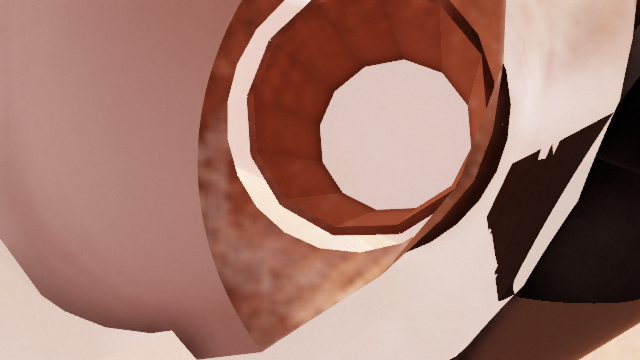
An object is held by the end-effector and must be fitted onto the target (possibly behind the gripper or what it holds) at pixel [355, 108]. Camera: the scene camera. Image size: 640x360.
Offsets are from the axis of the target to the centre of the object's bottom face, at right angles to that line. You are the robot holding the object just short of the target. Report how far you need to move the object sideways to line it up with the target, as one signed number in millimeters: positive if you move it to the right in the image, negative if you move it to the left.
+1.7 mm
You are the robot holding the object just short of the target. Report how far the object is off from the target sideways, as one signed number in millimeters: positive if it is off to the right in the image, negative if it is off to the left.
-1.7 mm
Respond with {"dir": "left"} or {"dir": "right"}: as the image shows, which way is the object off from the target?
{"dir": "left"}
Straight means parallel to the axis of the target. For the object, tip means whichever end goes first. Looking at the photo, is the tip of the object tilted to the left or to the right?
To the right.
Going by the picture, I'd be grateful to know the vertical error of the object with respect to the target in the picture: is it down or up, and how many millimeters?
Down, 1.1 mm
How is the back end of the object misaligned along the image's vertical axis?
Tilted down
